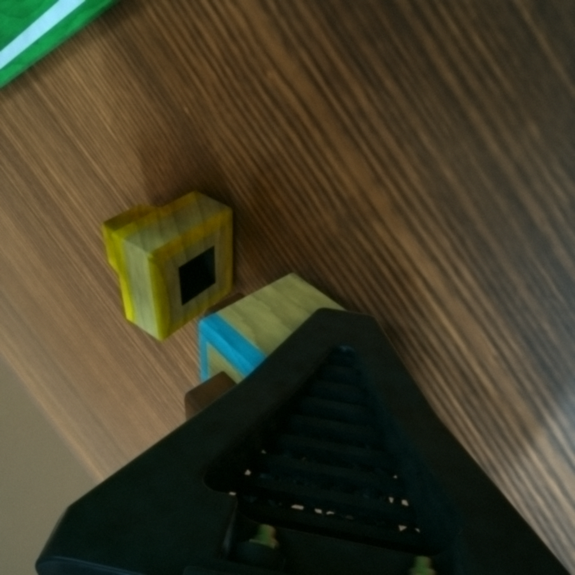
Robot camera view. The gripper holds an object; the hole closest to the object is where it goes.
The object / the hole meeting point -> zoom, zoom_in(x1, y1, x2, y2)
zoom_in(130, 190, 330, 390)
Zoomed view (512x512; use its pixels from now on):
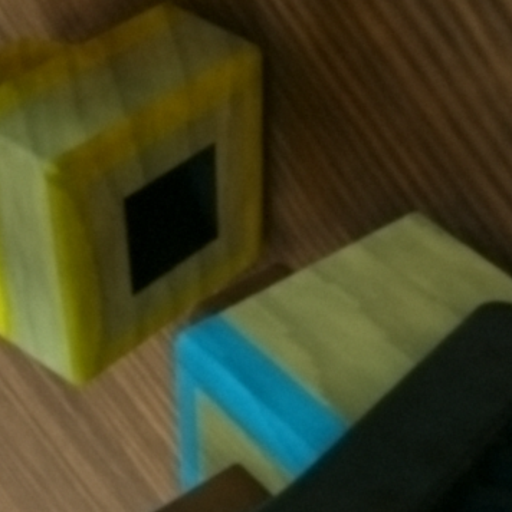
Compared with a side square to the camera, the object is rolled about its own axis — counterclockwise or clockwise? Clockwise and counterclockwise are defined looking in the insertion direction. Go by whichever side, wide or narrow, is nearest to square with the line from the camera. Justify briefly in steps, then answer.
Across its leading end, its midline runs from (182, 346) to (279, 295)
Square to the camera, that would run from (191, 366) to (272, 274)
So it's rolled about 33° clockwise
Final answer: Clockwise
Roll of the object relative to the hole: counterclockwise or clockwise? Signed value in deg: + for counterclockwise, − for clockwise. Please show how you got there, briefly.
Across its leading end, its midline runs from (182, 346) to (279, 295)
Matched to the hole, that would run from (182, 347) to (279, 294)
So it's rolled about 1° clockwise
Final answer: -1
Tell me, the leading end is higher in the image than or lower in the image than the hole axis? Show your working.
Leading end at (232, 320), hole at (174, 219)
Gap along the axis ≈ 10.3 mm
Pushed straight in, it lands at (165, 279)
Its miss has a component of 56.2 px down in the image
Scale that way ≈ 8.87 px/mm
Offset = 56.2 / 8.87 = 6.3 mm
Final answer: Lower
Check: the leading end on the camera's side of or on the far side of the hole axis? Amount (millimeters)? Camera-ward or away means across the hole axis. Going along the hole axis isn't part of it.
Far side, 4.9 mm
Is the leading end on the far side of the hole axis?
Yes
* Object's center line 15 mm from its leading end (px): (319, 395)
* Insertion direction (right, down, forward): [-0.80, -0.43, 0.43]
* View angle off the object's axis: 54°
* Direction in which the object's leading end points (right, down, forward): [-0.68, -0.50, 0.53]
